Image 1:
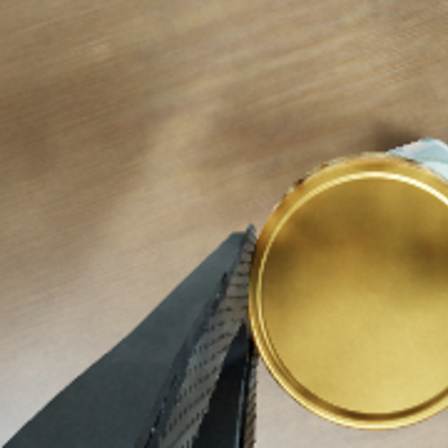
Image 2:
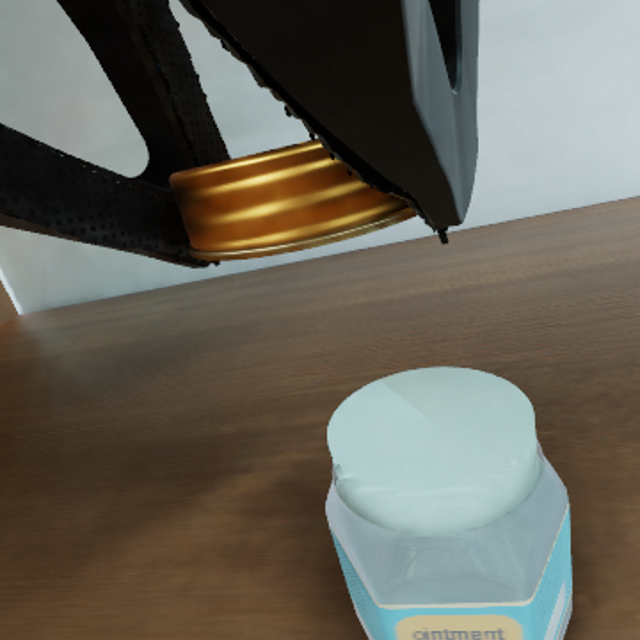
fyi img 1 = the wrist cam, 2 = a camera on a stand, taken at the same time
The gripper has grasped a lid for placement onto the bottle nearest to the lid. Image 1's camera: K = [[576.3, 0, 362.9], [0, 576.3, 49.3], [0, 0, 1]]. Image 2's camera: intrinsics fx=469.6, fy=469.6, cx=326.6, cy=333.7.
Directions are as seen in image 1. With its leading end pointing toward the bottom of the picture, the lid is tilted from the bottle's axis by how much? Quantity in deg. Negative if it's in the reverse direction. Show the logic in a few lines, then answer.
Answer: Leading end at (374, 273)
10 mm back along its center line: (374, 290)
If it were straight, that would be at (373, 290)
The difference has a component of 0.5 px toward the bottom of the picture
At about 6.88 px/mm, that's 0.5 / 6.88 = 0.1 mm
Its back end leans asin(0.1 / 10) = 1° that way, so its leading end points toward the top of the picture
Answer: -1

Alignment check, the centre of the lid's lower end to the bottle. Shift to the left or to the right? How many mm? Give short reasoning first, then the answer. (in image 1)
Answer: Leading end at (374, 273), bottle at (430, 238)
Gap along the axis ≈ 34.9 mm
Pushed straight on, it lands at (375, 233)
Its miss has a component of 55.8 px to the left
Scale that way ≈ 4.38 px/mm
Offset = 55.8 / 4.38 = 12.7 mm
Answer: Right, 12.7 mm

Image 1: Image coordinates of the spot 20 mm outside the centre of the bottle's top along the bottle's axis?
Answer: (440, 259)

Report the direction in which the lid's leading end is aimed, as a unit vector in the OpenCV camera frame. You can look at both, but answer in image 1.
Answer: [0.01, 0.12, 0.99]

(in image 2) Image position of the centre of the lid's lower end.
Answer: (315, 220)

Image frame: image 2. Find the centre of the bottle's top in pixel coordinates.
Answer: (424, 416)

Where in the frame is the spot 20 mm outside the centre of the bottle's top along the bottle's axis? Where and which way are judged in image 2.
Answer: (406, 307)

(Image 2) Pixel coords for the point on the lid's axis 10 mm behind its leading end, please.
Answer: (301, 154)

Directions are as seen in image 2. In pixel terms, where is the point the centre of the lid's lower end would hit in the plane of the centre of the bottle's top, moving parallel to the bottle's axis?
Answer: (359, 407)

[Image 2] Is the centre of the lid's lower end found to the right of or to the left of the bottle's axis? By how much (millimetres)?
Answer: Left, 11.0 mm
